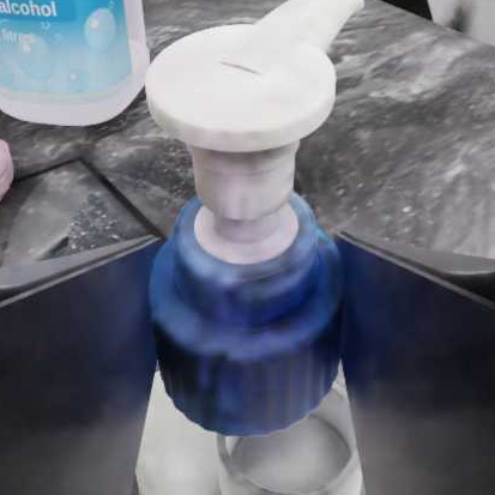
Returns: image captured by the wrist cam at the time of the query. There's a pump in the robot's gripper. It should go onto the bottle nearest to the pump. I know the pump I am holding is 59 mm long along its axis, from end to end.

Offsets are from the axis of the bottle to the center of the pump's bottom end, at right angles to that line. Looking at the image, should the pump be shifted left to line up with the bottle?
No
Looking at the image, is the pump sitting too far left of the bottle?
Yes
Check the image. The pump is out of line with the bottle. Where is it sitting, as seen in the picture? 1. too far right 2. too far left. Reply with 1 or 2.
2
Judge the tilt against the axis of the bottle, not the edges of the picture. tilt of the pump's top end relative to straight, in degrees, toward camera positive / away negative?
+7°
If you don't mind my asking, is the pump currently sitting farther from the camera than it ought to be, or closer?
farther
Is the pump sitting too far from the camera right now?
Yes
